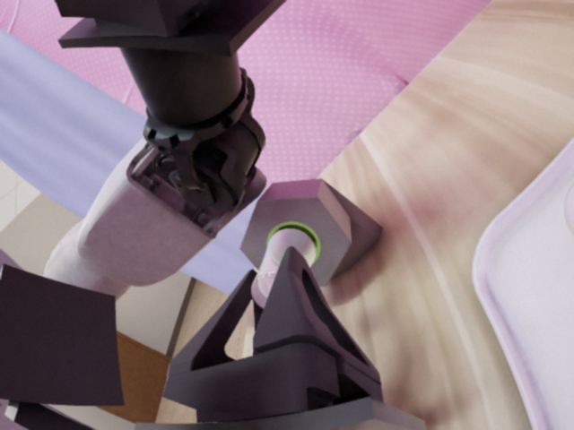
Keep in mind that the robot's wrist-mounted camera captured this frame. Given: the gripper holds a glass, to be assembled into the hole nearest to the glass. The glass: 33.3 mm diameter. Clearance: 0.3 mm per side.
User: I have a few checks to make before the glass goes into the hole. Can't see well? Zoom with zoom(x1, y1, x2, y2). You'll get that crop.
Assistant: zoom(240, 190, 340, 290)
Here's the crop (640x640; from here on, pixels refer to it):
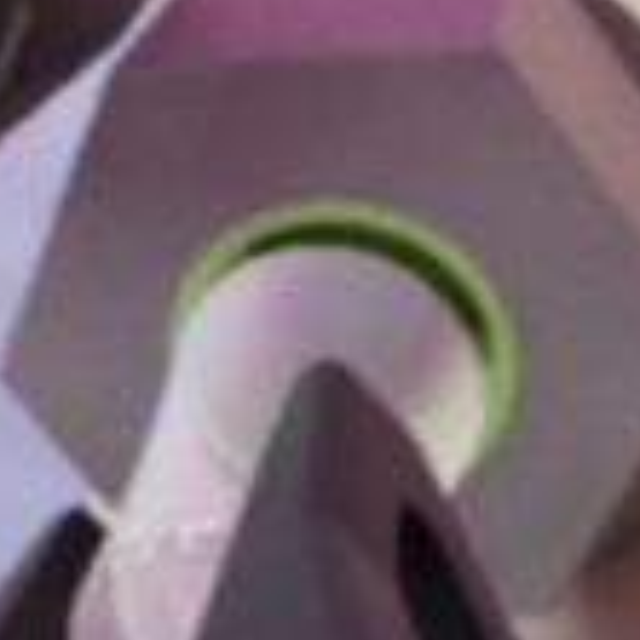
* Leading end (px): (328, 391)
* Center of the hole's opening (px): (340, 363)
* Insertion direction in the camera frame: [0.17, -0.36, 0.92]
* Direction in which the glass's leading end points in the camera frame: [0.19, -0.31, 0.93]
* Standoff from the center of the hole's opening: 7.5 mm
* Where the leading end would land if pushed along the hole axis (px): (339, 358)
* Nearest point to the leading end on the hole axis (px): (329, 395)
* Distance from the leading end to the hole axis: 0.5 mm
